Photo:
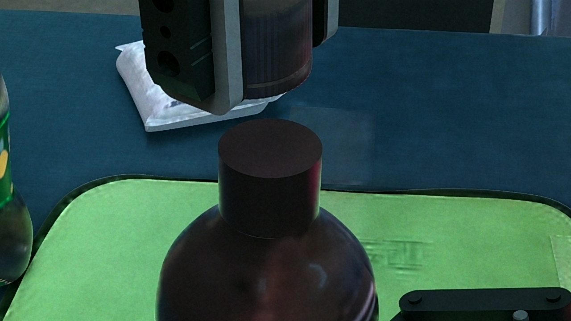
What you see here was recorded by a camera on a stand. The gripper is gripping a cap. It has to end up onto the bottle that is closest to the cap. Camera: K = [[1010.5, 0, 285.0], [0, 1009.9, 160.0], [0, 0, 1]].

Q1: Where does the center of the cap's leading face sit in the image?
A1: (246, 66)

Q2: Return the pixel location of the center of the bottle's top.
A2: (270, 146)

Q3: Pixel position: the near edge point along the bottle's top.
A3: (270, 177)

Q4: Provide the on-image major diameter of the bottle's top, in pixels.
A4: 105

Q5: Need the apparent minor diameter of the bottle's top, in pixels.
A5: 59

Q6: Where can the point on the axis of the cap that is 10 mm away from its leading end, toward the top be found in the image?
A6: (245, 31)

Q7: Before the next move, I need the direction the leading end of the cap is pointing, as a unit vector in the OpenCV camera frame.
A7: [0.00, 0.81, 0.59]

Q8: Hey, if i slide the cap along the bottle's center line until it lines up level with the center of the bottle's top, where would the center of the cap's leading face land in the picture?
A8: (247, 149)

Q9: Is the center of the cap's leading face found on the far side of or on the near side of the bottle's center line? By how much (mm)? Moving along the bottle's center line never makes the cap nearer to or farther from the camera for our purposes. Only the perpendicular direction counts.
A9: 2 mm to the near side

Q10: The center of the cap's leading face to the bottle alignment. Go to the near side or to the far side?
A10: far side

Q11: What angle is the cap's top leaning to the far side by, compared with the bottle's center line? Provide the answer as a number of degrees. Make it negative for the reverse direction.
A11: -0.6

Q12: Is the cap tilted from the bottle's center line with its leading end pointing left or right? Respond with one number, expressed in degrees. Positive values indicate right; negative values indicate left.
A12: +0.5

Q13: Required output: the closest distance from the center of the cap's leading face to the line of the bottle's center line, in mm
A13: 6
